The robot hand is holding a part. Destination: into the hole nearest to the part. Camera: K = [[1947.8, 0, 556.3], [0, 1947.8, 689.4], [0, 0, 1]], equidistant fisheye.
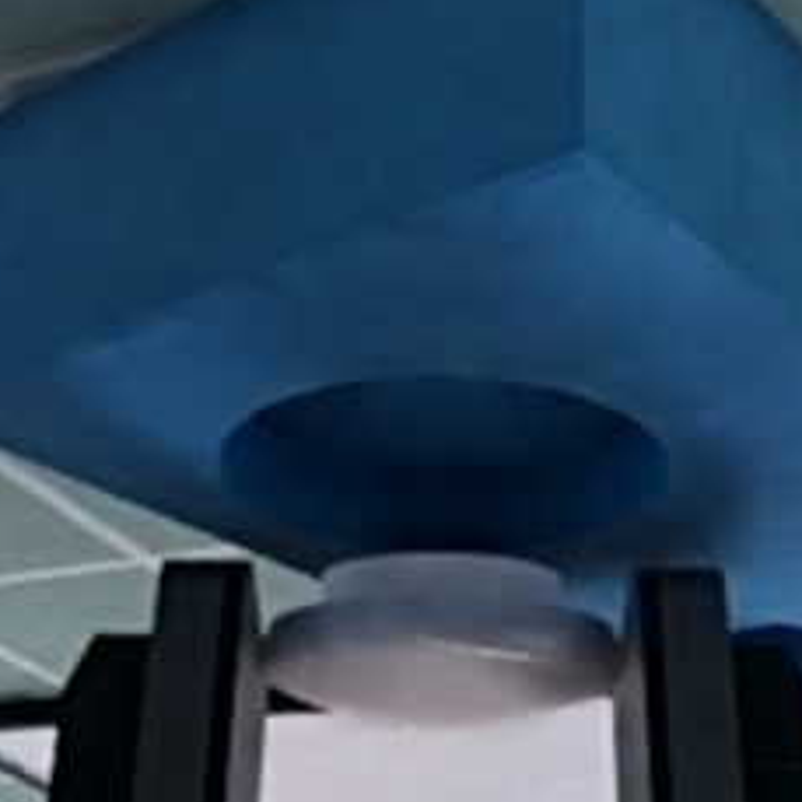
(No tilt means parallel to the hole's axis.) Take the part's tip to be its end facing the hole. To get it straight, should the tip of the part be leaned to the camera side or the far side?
Lean it 7° to the far side.

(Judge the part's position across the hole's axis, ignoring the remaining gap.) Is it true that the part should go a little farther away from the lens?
No

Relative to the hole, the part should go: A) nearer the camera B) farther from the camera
A
